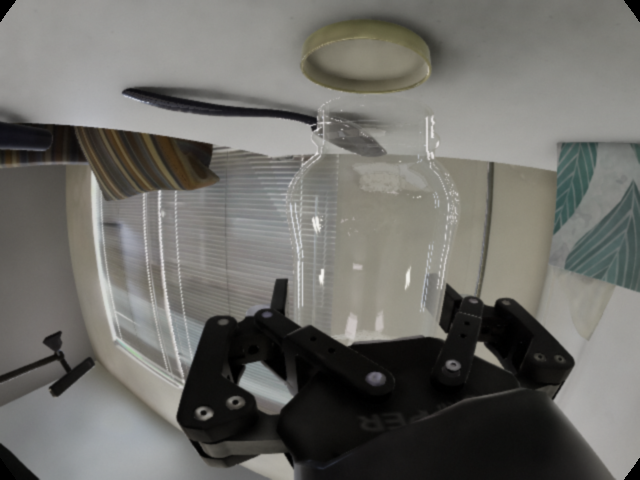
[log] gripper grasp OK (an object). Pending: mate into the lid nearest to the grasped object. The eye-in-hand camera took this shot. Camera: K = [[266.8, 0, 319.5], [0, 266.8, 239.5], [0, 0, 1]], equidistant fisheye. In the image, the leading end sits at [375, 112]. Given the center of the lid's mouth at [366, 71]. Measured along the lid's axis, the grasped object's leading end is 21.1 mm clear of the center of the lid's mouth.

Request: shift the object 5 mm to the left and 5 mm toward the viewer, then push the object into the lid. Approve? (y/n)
Yes. It's already straight, so go ahead.
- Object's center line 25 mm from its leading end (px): [375, 159]
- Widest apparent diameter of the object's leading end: 116 px
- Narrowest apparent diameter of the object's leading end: 33 px
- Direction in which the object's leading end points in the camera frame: [0.02, -0.98, -0.19]
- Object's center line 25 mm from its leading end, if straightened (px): [375, 159]
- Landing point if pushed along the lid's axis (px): [375, 75]
